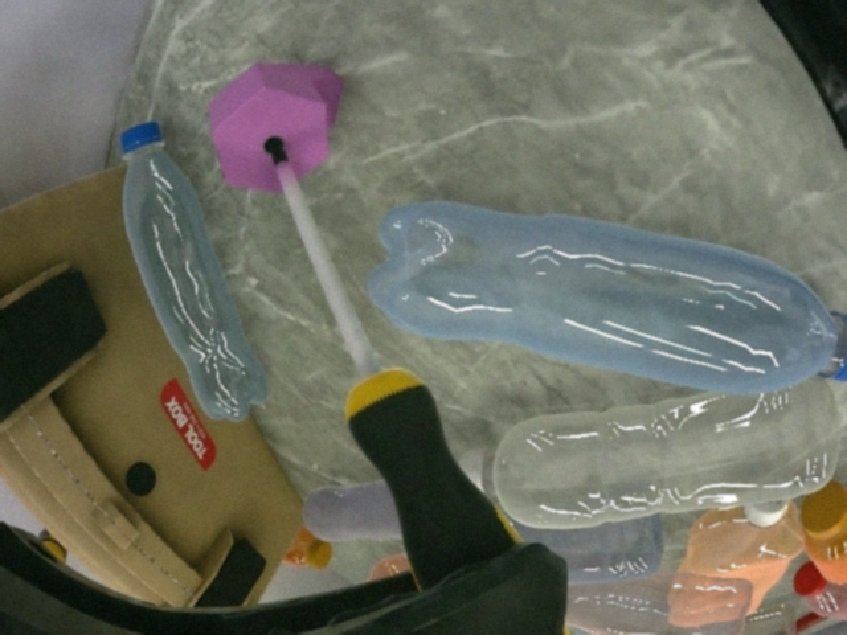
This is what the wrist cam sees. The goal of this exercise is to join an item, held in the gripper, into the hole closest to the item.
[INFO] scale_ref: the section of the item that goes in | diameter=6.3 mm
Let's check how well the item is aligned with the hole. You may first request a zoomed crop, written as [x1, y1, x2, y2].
[190, 70, 330, 210]
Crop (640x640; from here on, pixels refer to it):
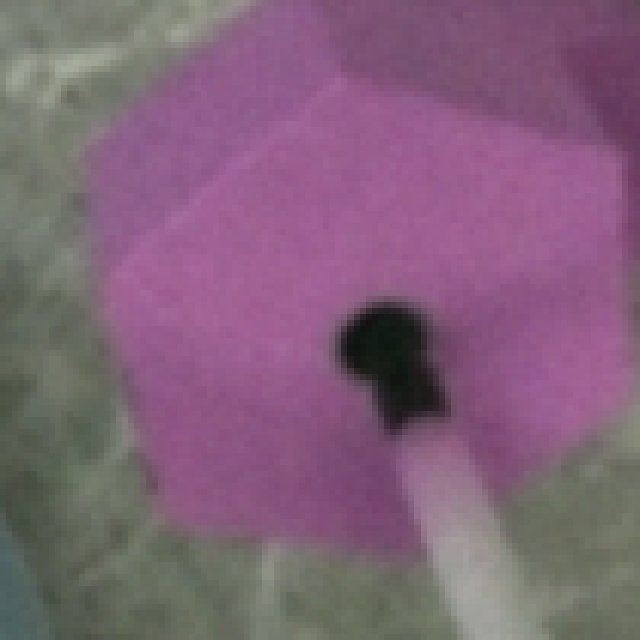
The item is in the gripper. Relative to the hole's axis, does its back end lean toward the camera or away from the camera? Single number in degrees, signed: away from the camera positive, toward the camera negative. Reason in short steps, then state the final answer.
If it were straight, the item would be seen about 32° from end-on
It's seen about 38° from end-on
Its back end leans 38 - 32 = 6° away from the camera, so its leading end points toward the camera
Answer: 6
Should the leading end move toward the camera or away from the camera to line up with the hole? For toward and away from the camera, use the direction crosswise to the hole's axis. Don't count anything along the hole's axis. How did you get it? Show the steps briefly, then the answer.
Leading end at [394, 359], hole at [383, 342]
Gap along the axis ≈ 0.1 mm
Pushed straight in, it lands at [394, 358]
Its miss has a component of 19.0 px away from the camera
Scale that way ≈ 9.73 px/mm
Offset = 19.0 / 9.73 = 2.0 mm
Answer: toward
